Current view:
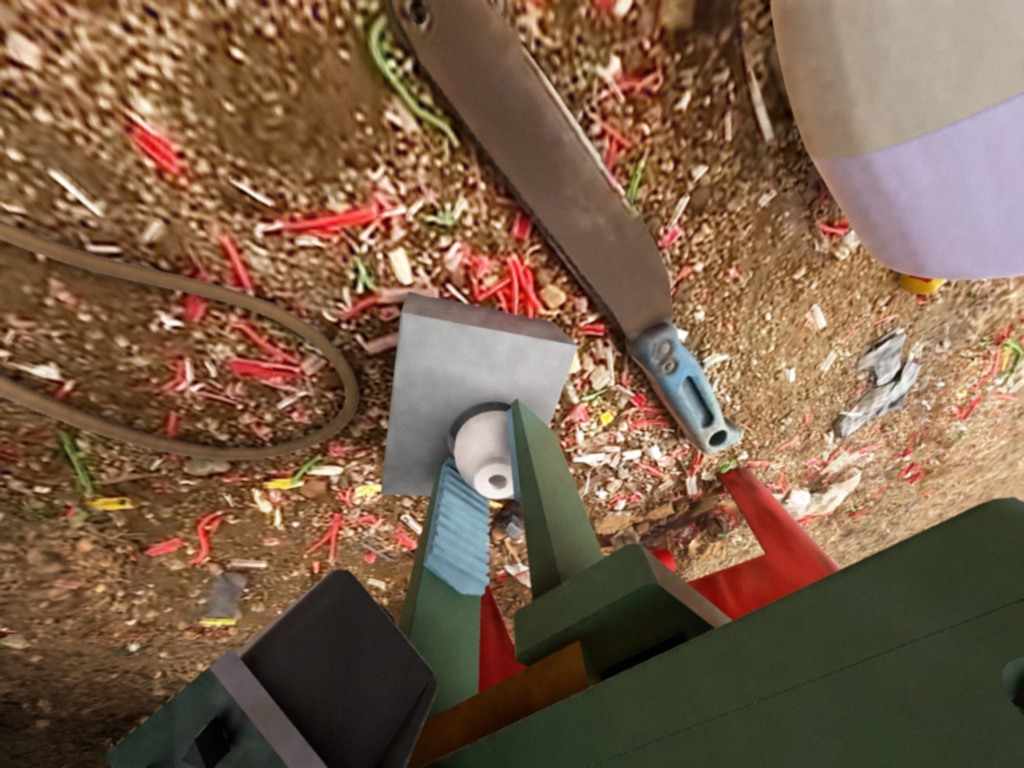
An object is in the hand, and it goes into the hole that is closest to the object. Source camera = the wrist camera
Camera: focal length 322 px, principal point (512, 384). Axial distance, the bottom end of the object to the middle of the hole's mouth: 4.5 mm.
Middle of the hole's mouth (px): (489, 437)
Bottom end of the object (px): (495, 444)
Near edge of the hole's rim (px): (481, 403)
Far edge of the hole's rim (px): (497, 467)
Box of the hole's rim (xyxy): [447, 401, 530, 469]
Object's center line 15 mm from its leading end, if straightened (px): (501, 468)
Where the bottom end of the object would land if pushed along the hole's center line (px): (494, 437)

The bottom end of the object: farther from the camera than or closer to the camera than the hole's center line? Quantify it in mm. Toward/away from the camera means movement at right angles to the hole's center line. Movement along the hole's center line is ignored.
1.0 mm farther

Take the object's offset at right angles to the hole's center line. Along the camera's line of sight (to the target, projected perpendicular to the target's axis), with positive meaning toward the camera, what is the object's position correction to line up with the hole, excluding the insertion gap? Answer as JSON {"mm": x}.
{"mm": 1.0}

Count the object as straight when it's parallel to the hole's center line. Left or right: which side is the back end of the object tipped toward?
Left

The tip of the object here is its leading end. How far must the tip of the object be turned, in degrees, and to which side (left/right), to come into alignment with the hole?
7 degrees, left

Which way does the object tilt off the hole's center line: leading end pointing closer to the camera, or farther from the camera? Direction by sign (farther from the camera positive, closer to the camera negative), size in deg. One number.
2
